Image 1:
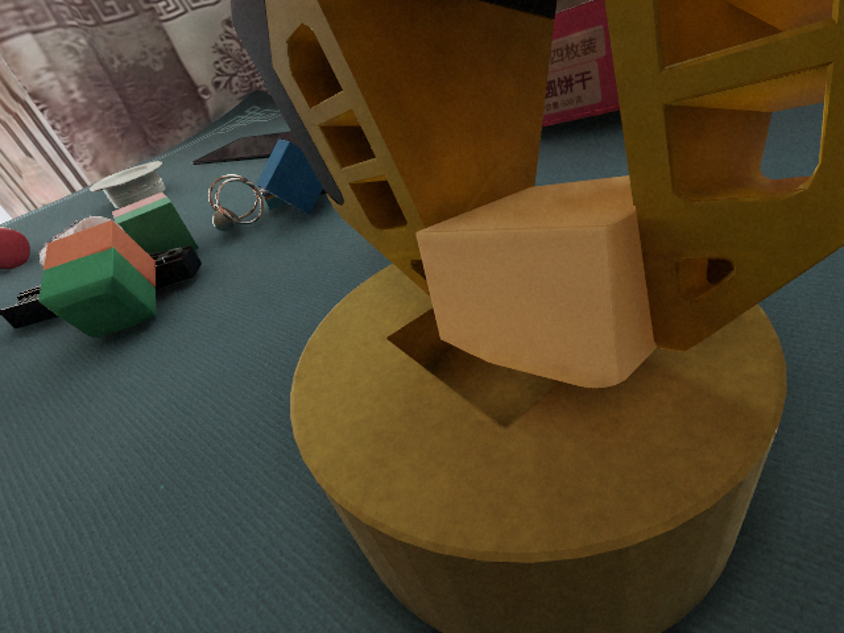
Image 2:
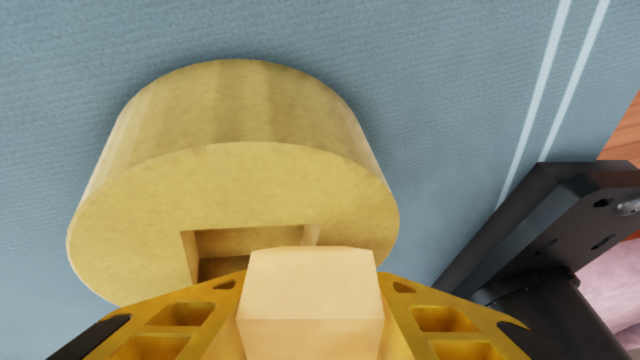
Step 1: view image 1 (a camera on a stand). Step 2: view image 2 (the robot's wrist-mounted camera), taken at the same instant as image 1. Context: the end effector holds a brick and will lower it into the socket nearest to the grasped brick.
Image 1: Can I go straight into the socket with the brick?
Not yet. Tilt the brick's back end 2 degrees right and 15 degrees to the near side, pivoting on its leading end. Twist it 9 degrees clockwise, as seen from its back end. Move the brick 12.8 mm left and 12.5 mm to the far side. Then slide it straight in.
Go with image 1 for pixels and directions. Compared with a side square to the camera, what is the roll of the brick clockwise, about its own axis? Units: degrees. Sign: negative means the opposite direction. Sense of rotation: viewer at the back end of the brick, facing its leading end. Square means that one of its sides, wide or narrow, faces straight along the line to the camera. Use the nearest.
33
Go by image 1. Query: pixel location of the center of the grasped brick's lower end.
(574, 339)
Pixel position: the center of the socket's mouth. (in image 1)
(503, 327)
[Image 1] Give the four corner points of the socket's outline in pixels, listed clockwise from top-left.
(385, 338), (502, 262), (639, 314), (504, 429)
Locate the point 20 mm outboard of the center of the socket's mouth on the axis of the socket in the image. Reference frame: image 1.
(490, 243)
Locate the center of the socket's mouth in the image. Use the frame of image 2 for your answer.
(253, 263)
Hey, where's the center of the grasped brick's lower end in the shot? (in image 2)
(313, 274)
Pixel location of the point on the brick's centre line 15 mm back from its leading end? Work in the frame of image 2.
(312, 320)
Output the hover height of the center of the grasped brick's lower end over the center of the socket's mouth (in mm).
5.8 mm
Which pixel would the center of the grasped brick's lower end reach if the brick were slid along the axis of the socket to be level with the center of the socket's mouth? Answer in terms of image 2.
(310, 258)
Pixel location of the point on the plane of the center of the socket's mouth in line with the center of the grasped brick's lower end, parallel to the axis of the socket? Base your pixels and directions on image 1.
(575, 364)
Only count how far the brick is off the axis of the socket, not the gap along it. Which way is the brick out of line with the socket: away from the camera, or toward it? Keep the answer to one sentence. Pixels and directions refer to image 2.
It is out of line away from the camera.
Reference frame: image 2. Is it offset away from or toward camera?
Away
